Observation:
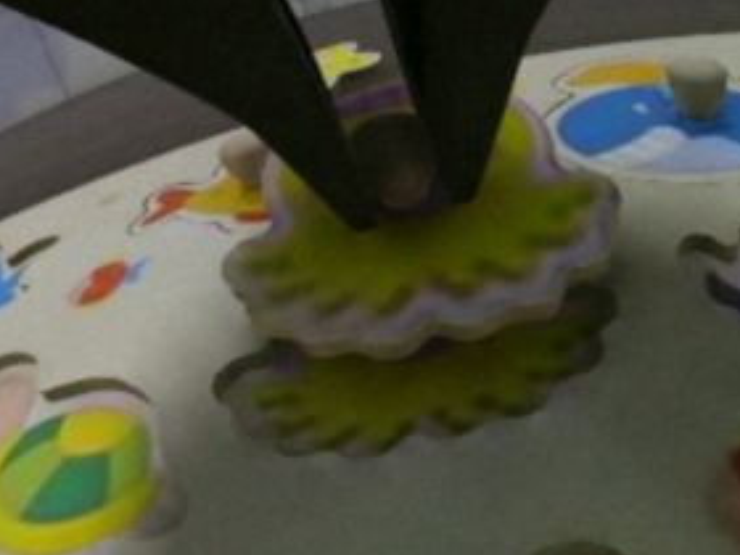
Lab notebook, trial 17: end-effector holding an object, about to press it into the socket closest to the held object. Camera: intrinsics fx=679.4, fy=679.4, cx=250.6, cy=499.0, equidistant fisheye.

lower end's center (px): (414, 208)
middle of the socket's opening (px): (406, 314)
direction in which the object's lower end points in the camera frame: [0.36, 0.36, 0.86]
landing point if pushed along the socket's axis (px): (430, 267)

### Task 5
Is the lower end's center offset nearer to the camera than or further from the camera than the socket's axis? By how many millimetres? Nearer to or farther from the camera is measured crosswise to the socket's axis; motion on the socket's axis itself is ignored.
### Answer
further, 11 mm

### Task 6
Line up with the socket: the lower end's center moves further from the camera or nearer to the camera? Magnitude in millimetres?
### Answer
nearer, 11 mm

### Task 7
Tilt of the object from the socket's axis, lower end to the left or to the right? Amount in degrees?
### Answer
0 deg

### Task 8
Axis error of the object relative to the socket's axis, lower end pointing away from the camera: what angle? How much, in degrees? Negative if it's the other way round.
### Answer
+15

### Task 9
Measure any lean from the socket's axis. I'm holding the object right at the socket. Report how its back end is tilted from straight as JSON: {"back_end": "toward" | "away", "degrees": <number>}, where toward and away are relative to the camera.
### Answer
{"back_end": "toward", "degrees": 15}
